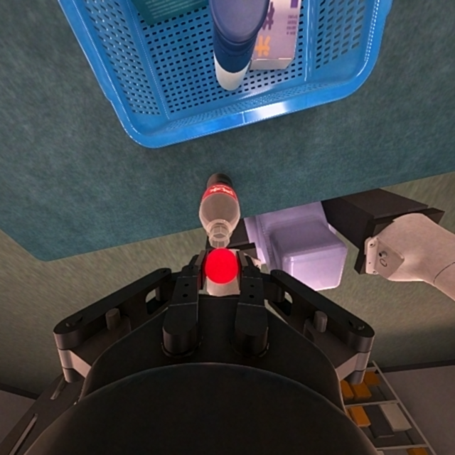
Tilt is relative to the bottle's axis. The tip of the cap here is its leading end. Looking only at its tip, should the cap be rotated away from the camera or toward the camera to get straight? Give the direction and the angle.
Toward the camera, 17°
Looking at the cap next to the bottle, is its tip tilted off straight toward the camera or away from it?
Its tip is tilted off away from the camera.
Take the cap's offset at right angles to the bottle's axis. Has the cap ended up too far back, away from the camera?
Yes
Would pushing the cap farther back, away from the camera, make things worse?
Yes
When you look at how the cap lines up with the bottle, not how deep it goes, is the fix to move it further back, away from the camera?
No
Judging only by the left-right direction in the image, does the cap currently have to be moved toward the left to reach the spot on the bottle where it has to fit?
Yes
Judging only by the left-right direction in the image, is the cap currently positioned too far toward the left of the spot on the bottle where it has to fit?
No
